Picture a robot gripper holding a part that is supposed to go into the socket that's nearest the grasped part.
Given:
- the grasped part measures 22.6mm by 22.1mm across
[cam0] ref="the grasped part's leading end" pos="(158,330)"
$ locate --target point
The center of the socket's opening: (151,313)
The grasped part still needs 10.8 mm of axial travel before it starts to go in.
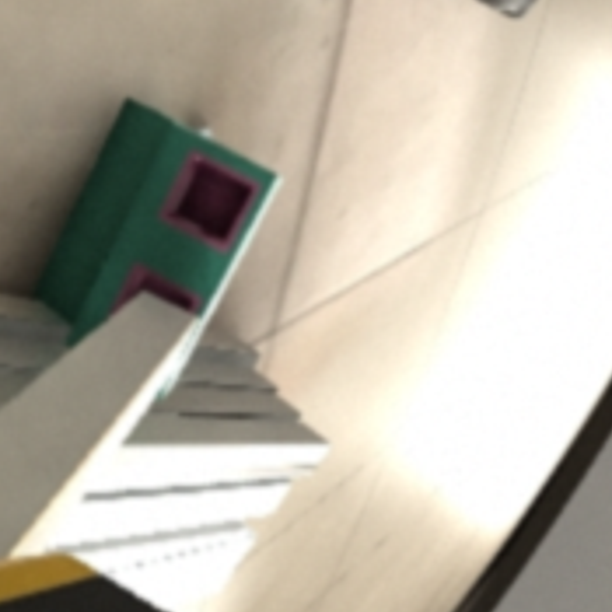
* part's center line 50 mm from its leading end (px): (123,368)
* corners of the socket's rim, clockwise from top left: (137,270), (194,301), (165,355), (110,324)
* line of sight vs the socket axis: 16 deg
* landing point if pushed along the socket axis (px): (165,325)
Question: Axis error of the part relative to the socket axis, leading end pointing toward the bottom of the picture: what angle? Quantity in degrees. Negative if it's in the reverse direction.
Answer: -4
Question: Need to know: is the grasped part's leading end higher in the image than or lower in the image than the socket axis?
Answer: lower
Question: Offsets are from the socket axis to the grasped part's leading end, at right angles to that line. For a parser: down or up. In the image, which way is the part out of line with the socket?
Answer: down
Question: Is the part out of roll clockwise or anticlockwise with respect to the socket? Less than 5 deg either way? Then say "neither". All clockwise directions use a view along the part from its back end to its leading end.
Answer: neither
